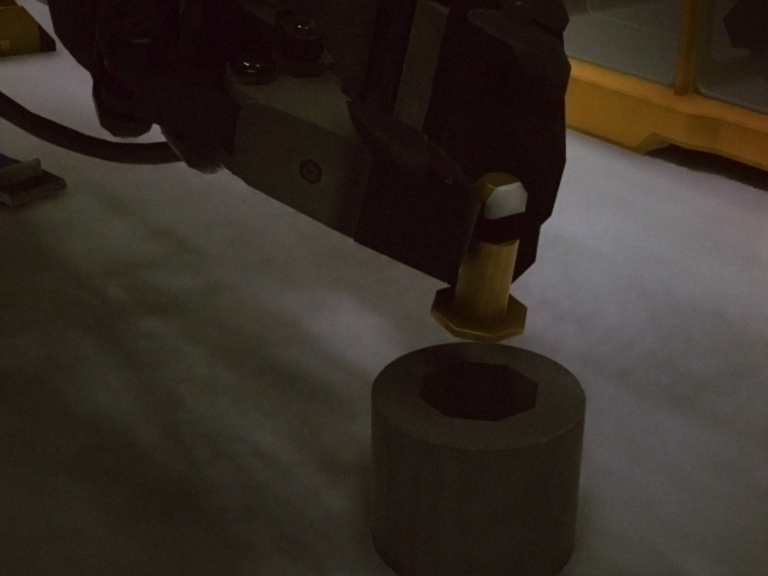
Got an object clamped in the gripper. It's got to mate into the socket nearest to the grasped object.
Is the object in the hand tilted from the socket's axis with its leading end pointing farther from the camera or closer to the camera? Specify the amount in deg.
farther, 6.5°

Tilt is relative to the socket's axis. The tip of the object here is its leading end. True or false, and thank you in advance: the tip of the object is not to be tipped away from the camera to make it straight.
True

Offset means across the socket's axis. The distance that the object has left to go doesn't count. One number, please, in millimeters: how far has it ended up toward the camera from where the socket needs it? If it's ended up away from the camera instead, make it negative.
-4.9 mm

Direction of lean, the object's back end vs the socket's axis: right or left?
right

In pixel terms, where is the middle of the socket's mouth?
[478, 390]

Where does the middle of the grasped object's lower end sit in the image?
[478, 317]

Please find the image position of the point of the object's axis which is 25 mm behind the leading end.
[498, 202]

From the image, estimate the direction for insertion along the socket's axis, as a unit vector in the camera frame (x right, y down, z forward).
[0.00, 0.91, 0.42]

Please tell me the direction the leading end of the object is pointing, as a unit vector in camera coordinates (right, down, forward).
[-0.11, 0.85, 0.52]

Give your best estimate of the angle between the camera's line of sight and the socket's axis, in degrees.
60.7°

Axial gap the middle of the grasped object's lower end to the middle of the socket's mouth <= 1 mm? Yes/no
no

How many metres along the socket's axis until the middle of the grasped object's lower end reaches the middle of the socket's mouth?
0.0133 m

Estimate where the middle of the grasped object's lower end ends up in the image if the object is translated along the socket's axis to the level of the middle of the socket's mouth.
[475, 377]
